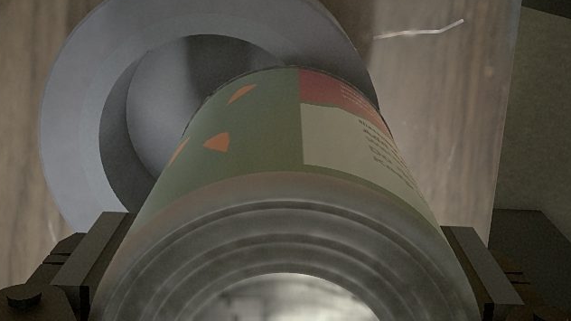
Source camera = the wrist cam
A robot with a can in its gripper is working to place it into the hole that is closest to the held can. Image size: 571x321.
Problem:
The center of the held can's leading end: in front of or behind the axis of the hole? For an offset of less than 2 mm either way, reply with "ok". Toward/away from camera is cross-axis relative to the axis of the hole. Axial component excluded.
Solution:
behind

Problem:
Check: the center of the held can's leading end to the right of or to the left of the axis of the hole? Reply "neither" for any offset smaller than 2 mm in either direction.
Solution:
right

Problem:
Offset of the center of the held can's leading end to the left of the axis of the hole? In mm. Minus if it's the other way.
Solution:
-24.4

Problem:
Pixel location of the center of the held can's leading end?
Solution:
(287,174)

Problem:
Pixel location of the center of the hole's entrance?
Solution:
(210,145)

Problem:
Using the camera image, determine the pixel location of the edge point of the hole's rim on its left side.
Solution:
(99,124)

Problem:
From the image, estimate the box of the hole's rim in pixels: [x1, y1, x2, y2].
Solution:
[99, 34, 320, 247]

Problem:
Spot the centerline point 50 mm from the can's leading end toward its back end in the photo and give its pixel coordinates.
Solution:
(286,242)

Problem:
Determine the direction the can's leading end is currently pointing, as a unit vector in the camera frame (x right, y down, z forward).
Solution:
[0.00, -0.25, 0.97]

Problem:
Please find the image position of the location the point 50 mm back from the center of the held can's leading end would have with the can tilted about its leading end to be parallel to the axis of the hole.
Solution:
(286,244)

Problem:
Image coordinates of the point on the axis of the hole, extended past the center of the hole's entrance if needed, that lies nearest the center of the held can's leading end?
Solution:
(208,150)
